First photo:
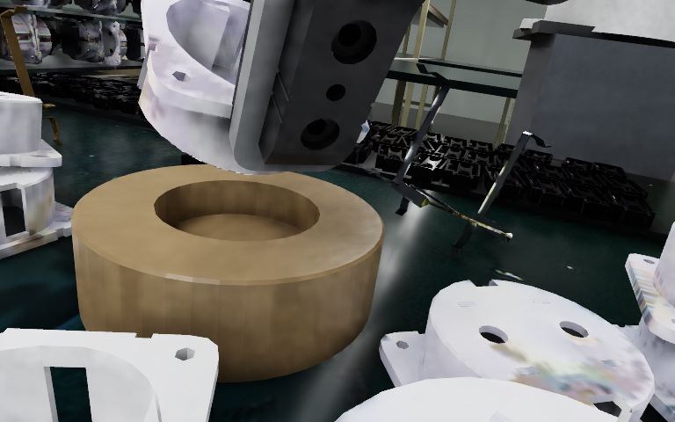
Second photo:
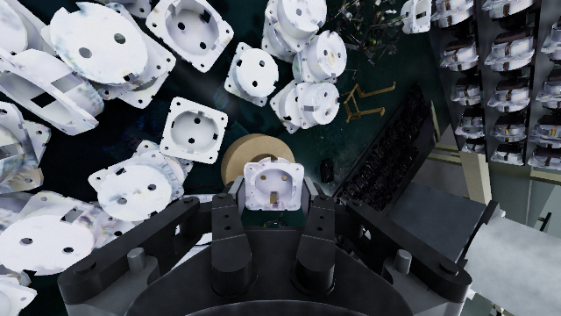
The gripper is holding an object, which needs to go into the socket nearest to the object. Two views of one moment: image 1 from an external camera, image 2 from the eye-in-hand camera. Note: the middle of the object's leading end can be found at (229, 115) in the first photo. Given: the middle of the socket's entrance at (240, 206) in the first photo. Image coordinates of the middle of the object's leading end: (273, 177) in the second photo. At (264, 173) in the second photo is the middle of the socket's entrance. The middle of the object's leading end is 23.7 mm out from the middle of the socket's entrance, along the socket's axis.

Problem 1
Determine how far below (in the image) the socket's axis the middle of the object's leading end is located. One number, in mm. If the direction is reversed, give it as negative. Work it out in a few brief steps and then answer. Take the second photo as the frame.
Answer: Leading end at (273, 177), socket at (264, 173)
Gap along the axis ≈ 23.7 mm
Pushed straight in, it lands at (263, 169)
Its miss has a component of 3.7 px toward the top of the picture
Scale that way ≈ 0.93 px/mm
Offset = 3.7 / 0.93 = 4.0 mm
So: -4.0

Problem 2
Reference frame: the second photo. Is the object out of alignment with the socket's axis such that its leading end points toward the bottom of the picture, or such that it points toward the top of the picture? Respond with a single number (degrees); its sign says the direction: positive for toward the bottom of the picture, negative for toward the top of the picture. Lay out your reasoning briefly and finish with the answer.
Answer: Leading end at (273, 177)
10 mm back along its center line: (273, 183)
If it were straight, that would be at (278, 180)
The difference has a component of 1.8 px toward the bottom of the picture
At about 1.08 px/mm, that's 1.8 / 1.08 = 1.7 mm
Its rear end leans asin(1.7 / 10) = 10° that way, so its leading end points toward the top of the picture
So: -10

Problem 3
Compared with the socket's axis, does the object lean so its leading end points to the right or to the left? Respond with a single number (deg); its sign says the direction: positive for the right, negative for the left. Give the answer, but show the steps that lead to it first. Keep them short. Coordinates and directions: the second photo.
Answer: Leading end at (273, 177)
10 mm back along its center line: (273, 183)
If it were straight, that would be at (278, 180)
The difference has a component of 4.6 px to the left
At about 1.05 px/mm, that's 4.6 / 1.05 = 4.4 mm
Its rear end leans asin(4.4 / 10) = 26° that way, so its leading end points to the right
So: +26
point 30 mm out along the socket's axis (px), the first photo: (246, 90)
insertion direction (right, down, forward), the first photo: [-0.13, 0.92, 0.36]
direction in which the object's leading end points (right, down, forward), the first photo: [-0.46, 0.66, 0.60]
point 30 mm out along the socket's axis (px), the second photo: (277, 183)
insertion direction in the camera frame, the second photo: [-0.47, -0.22, 0.85]
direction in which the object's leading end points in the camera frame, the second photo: [-0.03, -0.41, 0.91]
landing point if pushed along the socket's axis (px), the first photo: (225, 207)

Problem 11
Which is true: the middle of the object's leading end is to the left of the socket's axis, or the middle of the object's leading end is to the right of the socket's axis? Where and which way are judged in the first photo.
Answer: left

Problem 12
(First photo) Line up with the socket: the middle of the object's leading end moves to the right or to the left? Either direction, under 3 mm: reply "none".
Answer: right
